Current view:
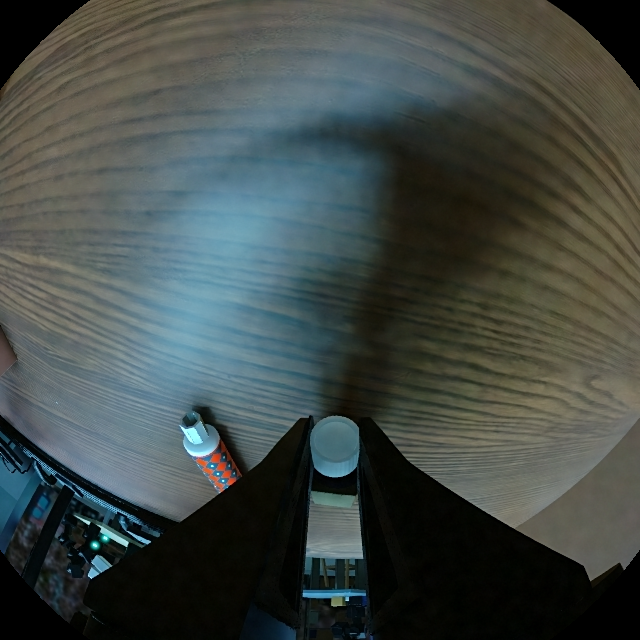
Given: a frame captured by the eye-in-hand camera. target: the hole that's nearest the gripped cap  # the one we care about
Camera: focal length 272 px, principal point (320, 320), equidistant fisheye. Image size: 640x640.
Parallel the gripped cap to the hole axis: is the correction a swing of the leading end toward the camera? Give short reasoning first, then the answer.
If it were straight, the gripped cap would be seen about 20° from end-on
It's seen about 16° from end-on
Its tail end leans 20 - 16 = 4° toward the camera, so its leading end points away from the camera
=> yes

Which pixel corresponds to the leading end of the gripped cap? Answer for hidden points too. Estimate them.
(335, 453)

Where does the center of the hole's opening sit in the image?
(337, 459)

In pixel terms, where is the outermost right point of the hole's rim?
(362, 459)

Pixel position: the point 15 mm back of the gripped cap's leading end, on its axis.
(335, 440)

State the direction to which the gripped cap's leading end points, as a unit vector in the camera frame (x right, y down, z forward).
[0.04, 0.69, 0.72]

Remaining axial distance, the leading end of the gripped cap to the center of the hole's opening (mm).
6.0 mm

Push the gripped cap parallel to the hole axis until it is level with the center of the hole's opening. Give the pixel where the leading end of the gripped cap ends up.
(335, 458)

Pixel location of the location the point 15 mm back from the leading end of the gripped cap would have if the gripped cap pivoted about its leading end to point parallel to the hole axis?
(335, 437)
